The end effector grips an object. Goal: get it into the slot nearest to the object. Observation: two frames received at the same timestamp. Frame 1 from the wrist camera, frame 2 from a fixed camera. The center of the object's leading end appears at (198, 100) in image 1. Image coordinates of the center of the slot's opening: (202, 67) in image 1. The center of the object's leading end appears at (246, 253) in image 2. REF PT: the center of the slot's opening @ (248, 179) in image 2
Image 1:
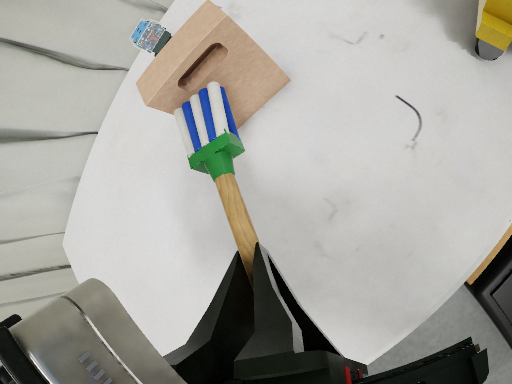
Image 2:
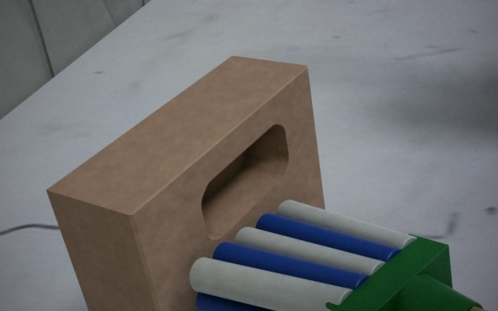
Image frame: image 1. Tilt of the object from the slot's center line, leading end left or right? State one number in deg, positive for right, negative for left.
11
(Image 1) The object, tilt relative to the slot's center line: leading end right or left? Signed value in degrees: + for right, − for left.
11
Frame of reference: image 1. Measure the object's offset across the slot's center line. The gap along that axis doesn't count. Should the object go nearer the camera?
Yes
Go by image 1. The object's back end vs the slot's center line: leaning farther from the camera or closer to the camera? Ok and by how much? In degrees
3 deg closer
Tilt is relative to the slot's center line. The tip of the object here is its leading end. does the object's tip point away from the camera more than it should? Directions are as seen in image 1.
yes
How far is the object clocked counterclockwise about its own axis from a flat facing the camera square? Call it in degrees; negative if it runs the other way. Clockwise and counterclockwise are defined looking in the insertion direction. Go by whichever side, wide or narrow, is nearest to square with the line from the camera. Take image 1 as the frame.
28
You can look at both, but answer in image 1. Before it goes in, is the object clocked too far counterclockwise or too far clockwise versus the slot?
clockwise
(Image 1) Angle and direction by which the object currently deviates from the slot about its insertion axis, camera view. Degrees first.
4° clockwise
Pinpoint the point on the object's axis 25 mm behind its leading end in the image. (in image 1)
(206, 125)
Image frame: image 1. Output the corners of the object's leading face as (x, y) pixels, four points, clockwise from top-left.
(171, 112), (214, 78), (226, 88), (184, 119)
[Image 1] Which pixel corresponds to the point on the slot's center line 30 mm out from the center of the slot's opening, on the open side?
(221, 92)
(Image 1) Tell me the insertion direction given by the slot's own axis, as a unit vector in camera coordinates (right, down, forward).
[-0.52, -0.81, 0.28]
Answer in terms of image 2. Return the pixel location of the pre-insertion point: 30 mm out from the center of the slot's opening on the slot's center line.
(339, 201)
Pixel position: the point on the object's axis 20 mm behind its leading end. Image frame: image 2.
(301, 273)
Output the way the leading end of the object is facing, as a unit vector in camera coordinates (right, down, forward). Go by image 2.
[-0.70, -0.17, 0.69]
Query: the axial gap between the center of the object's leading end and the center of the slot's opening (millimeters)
11.2
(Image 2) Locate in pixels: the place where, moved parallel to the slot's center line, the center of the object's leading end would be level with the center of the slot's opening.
(213, 243)
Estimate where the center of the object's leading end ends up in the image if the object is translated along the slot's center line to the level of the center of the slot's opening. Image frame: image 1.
(192, 91)
